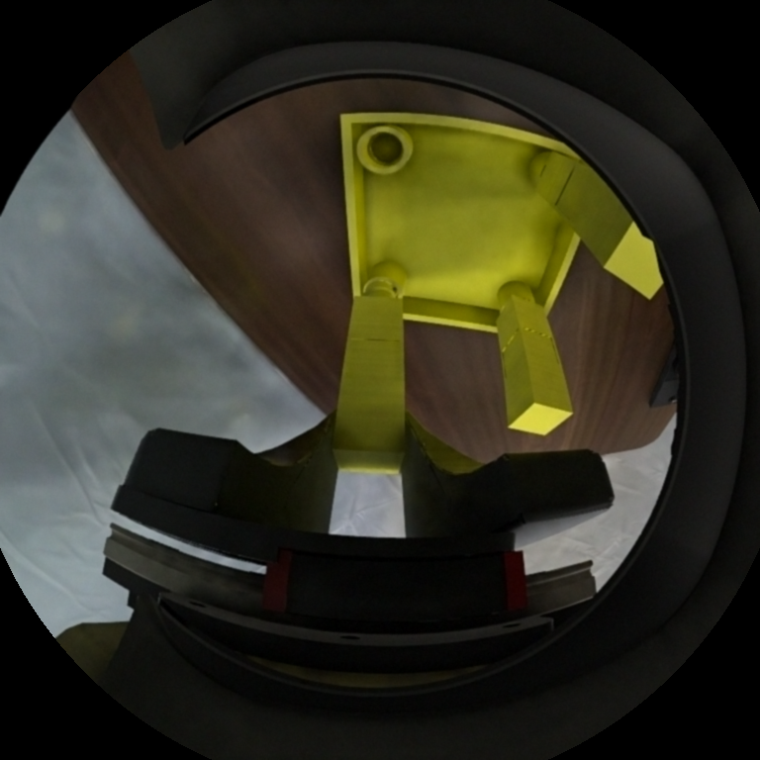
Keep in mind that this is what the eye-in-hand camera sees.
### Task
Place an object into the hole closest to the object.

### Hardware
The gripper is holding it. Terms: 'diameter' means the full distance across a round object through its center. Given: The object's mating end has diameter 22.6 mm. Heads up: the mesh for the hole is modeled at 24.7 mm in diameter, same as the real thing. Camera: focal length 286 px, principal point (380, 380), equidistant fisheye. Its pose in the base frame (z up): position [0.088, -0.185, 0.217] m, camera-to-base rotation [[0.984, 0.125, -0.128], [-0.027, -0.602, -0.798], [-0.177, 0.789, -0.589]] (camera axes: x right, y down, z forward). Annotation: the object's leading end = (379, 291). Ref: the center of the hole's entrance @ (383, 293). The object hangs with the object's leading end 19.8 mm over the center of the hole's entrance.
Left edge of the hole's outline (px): (368, 288)
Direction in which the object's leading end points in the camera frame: [0.04, -0.81, 0.58]
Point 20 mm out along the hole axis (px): (378, 308)
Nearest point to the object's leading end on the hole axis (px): (378, 308)
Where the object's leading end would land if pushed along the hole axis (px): (383, 277)
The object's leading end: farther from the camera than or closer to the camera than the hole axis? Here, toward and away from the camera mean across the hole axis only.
Closer
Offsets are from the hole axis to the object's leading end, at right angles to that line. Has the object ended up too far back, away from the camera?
No
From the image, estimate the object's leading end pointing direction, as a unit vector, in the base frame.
[-0.14, 0.02, -0.99]
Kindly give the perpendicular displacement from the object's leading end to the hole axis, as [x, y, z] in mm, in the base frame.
[-0.8, -15.4, 0.0]
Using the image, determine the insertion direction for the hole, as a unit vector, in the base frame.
[0.00, 0.00, -1.00]
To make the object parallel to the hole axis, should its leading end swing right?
Yes
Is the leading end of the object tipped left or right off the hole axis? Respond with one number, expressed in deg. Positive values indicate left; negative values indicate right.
+8
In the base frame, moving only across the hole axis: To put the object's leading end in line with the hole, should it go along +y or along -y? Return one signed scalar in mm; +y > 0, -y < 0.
-15
